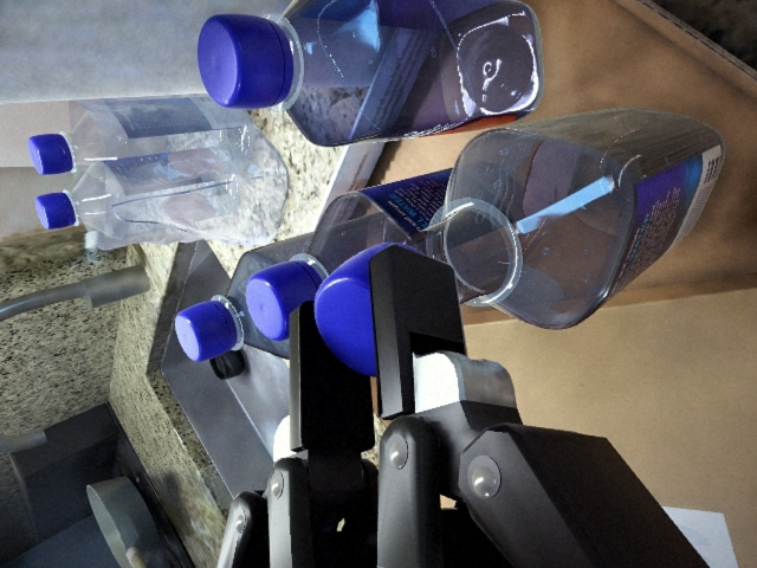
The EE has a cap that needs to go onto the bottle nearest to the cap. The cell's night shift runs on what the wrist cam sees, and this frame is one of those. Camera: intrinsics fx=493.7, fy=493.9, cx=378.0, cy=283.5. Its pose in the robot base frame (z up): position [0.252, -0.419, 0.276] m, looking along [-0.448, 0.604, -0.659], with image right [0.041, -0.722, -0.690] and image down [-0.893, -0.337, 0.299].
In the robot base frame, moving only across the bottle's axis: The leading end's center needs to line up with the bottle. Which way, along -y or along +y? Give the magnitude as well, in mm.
4 mm -y
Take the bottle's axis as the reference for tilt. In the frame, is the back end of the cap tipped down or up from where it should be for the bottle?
down
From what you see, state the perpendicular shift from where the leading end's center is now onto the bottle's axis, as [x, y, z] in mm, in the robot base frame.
[5.0, -3.8, 0.0]
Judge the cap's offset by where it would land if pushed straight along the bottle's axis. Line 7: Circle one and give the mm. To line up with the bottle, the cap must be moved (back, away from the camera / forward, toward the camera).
Forward, toward the camera, 6 mm
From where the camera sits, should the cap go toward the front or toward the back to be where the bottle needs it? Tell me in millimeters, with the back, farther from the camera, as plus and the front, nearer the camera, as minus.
-6 mm
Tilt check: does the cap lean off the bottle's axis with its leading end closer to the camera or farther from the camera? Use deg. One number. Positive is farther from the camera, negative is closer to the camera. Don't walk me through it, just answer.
+7
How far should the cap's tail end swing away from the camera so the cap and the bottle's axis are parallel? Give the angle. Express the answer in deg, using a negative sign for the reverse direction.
+7
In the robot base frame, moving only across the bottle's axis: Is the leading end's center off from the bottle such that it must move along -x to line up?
No
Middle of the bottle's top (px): [431, 271]
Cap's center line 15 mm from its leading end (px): [373, 316]
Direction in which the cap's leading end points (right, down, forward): [0.53, -0.42, 0.74]
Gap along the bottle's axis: 7 mm
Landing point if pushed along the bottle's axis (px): [419, 283]
